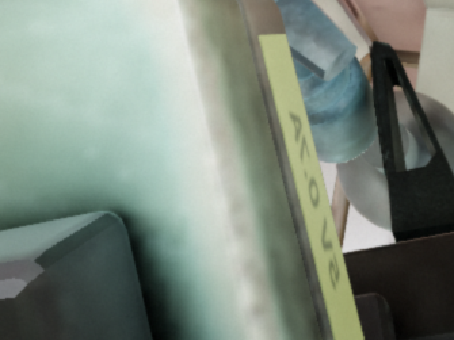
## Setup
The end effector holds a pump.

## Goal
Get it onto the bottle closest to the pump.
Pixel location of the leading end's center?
[338, 120]
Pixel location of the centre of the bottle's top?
[383, 141]
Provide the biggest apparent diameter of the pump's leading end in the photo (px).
89 px
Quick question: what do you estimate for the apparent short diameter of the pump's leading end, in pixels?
79 px
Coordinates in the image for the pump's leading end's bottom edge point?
[336, 164]
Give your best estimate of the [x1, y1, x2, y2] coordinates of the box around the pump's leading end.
[296, 81, 381, 164]
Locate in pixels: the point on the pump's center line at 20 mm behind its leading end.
[319, 90]
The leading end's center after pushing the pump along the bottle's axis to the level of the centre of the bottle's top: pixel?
[385, 157]
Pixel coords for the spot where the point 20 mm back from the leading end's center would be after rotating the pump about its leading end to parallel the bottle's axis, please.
[319, 106]
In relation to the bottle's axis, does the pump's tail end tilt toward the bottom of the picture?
no
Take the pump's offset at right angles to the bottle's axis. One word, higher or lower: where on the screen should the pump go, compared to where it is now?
higher
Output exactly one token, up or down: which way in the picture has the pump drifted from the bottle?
down
